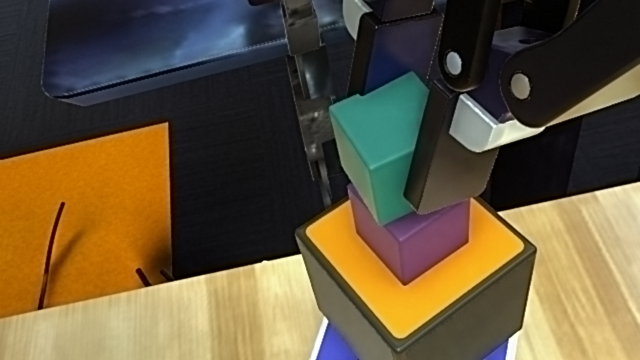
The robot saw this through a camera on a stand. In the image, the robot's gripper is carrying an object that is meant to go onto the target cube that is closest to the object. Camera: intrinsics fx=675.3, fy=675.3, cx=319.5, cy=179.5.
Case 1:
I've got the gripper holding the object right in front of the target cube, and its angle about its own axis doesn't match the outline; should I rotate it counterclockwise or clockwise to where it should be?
Rotate it 10° counterclockwise.
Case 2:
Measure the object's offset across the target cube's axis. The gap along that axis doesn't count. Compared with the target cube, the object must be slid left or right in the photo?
Right
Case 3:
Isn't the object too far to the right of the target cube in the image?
No
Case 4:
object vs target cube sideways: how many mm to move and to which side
2.0 mm, right
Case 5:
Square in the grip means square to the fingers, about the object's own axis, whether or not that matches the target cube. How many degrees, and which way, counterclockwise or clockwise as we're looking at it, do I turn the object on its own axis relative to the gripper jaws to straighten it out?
5 degrees counterclockwise
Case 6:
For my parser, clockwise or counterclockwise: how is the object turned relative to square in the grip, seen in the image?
clockwise
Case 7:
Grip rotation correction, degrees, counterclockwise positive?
+5°
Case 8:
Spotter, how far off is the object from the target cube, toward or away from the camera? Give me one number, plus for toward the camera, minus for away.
-3.2 mm
